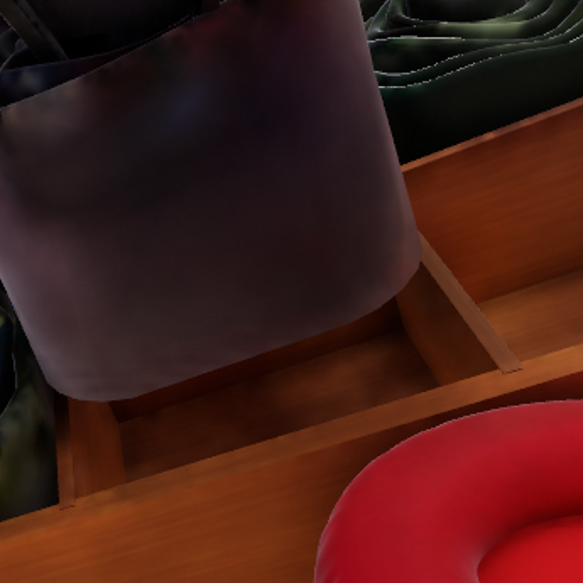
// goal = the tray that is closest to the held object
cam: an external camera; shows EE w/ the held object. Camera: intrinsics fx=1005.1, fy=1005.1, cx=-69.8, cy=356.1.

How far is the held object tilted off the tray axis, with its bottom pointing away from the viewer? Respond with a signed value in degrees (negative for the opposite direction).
0
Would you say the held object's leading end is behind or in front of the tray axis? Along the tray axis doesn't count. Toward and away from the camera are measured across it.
behind
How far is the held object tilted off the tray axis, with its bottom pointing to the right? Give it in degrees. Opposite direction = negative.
1
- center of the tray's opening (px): [235, 327]
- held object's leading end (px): [208, 272]
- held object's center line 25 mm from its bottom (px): [171, 178]
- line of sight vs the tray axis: 57 deg
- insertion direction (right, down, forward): [0.43, 0.77, 0.46]
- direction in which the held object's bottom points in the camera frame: [0.45, 0.77, 0.45]
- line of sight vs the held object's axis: 61 deg
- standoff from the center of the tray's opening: 11.1 mm
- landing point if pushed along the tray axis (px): [223, 311]
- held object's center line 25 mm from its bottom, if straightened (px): [172, 178]
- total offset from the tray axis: 8.1 mm
